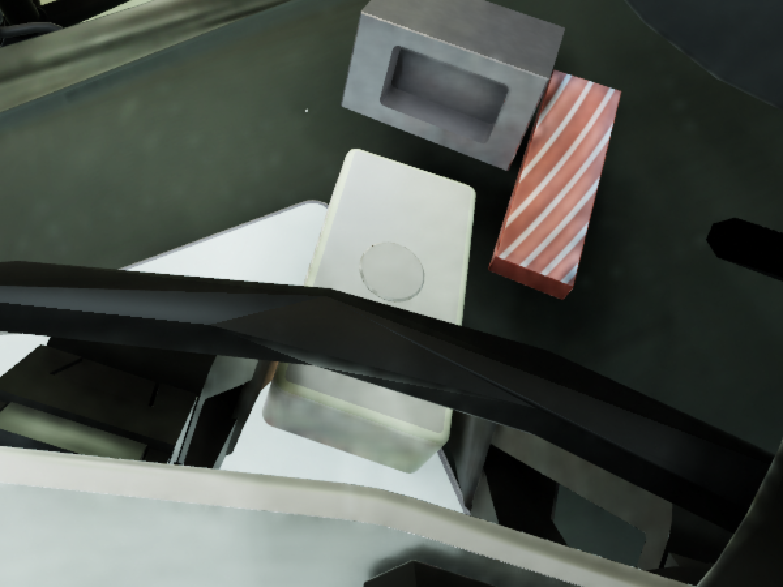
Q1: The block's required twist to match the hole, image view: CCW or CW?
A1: CCW
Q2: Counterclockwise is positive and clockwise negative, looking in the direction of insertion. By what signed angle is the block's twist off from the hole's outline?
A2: -5°
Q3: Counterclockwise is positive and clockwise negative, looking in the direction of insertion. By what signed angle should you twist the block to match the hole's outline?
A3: +5°
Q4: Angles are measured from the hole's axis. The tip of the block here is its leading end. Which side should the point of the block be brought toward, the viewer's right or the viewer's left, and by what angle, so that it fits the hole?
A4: The viewer's right, 10°
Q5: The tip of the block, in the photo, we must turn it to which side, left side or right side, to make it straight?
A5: right
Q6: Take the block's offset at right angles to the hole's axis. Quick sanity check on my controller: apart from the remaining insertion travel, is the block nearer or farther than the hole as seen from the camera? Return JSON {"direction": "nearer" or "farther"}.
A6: {"direction": "farther"}
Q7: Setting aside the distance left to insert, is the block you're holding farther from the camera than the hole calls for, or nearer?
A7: Farther
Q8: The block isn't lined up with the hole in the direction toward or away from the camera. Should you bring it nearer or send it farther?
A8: Nearer
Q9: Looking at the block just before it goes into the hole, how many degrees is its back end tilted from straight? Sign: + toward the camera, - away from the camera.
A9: -6°
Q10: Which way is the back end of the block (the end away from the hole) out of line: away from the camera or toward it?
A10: Away from the camera
